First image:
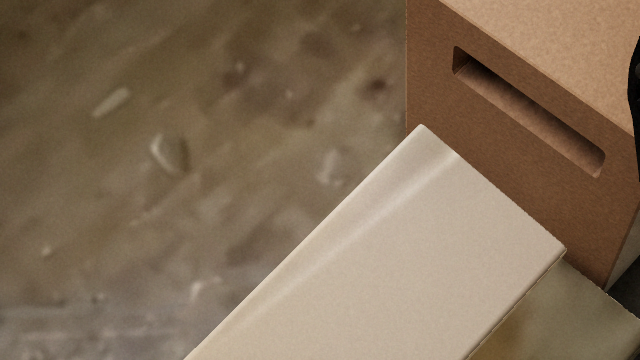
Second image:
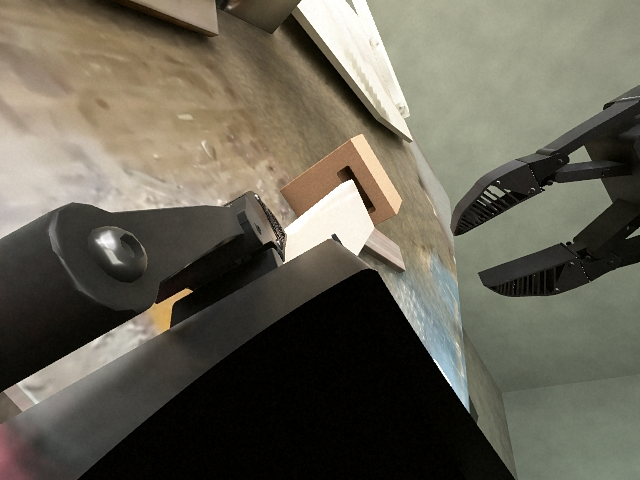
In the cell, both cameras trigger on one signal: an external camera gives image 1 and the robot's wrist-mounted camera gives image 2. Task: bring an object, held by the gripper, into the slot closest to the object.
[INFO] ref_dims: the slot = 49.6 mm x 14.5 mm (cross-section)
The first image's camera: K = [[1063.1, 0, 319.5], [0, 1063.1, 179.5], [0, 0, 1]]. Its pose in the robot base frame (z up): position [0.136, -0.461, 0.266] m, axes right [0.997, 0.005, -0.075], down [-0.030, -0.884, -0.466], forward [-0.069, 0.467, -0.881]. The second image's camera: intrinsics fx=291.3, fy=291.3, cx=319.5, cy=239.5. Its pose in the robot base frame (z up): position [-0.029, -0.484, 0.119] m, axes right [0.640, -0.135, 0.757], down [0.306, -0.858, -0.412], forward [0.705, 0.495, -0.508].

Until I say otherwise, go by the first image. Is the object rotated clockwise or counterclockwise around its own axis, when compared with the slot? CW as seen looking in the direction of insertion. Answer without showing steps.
Clockwise
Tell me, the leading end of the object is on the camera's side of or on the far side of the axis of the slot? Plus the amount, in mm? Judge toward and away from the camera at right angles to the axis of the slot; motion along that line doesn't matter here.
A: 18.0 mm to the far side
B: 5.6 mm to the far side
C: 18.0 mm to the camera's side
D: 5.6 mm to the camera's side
D
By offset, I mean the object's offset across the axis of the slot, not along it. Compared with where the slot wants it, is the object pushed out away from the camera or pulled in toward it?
Pulled in
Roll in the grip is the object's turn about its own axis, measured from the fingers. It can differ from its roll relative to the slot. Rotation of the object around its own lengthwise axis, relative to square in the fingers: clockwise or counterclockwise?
Clockwise
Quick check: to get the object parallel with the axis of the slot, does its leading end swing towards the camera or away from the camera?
Away
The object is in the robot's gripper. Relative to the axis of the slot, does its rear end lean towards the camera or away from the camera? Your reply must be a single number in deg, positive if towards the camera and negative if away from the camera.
-4
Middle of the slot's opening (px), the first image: (525, 111)
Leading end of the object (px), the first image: (489, 191)
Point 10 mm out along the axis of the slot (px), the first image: (500, 135)
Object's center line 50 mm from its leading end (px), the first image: (351, 335)
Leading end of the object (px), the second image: (357, 206)
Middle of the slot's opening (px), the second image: (356, 191)
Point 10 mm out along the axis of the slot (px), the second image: (353, 194)
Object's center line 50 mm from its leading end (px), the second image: (337, 229)
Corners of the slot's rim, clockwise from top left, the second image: (335, 173), (348, 164), (376, 210), (363, 217)
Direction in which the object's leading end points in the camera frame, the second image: [0.40, -0.43, 0.81]
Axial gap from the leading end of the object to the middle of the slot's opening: 25.7 mm
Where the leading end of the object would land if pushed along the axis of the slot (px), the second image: (364, 198)
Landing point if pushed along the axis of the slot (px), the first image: (554, 125)
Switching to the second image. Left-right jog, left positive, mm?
8.0 mm
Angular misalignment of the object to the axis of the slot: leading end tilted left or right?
Right
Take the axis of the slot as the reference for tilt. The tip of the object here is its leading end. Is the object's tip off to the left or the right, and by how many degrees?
The right, 3°
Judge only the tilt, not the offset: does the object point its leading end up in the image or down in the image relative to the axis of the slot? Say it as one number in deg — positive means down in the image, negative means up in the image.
-2
